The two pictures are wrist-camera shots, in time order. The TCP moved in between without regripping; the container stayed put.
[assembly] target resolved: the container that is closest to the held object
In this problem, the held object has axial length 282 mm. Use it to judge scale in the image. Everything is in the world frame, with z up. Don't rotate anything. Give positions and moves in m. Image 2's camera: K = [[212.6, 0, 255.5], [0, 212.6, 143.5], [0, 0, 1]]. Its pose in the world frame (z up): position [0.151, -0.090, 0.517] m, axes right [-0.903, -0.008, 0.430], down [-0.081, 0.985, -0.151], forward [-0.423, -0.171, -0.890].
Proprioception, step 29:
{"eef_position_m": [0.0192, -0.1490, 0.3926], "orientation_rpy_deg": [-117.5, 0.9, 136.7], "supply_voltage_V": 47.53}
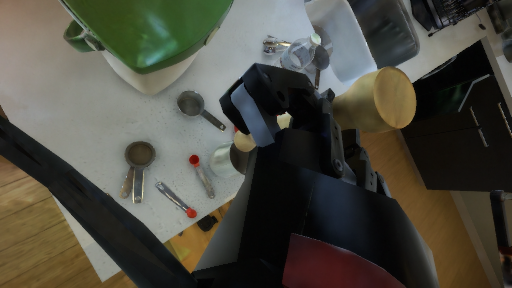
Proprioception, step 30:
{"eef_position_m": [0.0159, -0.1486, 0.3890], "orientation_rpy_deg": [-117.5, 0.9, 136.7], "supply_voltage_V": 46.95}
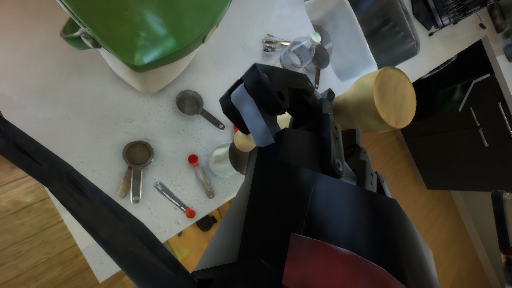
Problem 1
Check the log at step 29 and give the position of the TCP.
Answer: [0.0192, -0.1490, 0.3926]
